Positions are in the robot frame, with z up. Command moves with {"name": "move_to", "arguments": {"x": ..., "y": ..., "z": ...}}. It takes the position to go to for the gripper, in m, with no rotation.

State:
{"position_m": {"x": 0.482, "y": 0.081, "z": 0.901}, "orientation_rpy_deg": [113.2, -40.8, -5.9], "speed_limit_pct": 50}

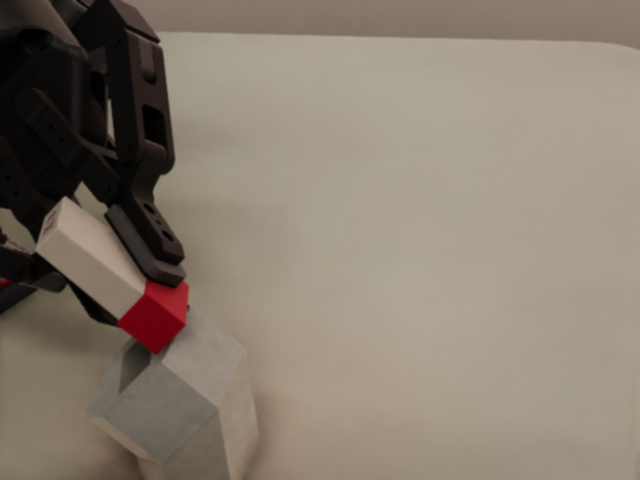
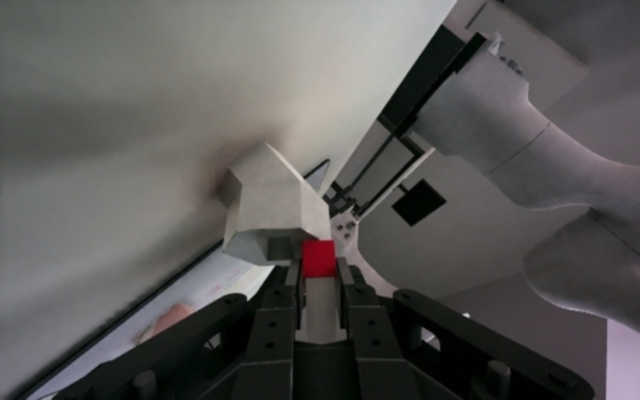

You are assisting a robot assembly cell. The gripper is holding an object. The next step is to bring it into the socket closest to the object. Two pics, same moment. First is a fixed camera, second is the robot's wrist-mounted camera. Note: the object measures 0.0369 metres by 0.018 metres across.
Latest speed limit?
50%
